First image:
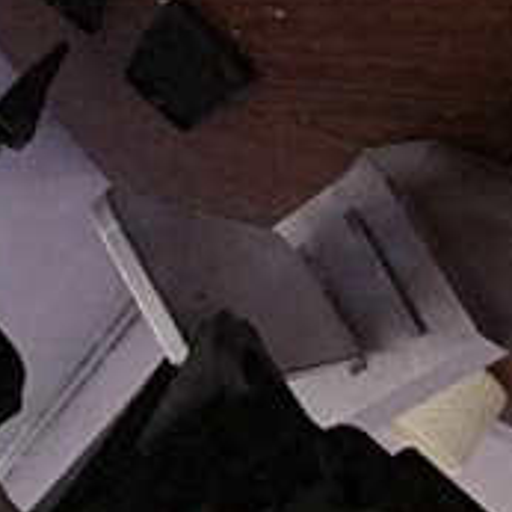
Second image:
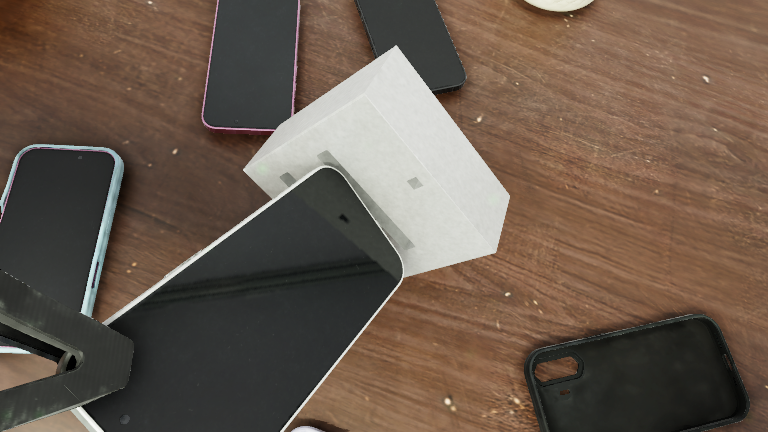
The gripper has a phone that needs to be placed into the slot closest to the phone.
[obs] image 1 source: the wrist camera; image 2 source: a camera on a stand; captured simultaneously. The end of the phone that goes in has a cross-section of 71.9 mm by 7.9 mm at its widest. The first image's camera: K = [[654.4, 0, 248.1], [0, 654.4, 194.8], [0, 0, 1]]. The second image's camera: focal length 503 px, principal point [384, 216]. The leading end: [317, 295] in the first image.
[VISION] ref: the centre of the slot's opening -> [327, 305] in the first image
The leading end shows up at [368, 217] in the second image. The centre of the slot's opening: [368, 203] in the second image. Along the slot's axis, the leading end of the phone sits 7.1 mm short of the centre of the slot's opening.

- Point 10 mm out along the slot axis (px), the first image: [317, 301]
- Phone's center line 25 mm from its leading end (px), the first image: [298, 294]
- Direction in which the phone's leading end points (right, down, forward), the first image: [0.42, 0.16, 0.89]
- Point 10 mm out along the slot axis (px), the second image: [361, 216]
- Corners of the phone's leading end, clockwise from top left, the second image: [331, 174], [340, 168], [404, 260], [394, 264]
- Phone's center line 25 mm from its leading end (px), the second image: [341, 243]
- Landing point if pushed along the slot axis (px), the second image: [373, 208]
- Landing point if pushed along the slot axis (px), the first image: [324, 298]

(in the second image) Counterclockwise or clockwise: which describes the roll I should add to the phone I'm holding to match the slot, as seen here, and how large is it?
Clockwise, 4°.

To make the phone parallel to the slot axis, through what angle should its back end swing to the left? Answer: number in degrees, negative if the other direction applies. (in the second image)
-14

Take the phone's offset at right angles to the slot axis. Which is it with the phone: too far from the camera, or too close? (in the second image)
Too far from the camera, 1.8 mm.

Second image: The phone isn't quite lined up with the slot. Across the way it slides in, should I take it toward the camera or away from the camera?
toward

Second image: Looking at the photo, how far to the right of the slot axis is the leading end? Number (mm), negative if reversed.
+3.5

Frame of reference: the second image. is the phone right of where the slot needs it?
yes

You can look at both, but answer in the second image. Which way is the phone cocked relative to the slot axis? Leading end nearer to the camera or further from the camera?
Further
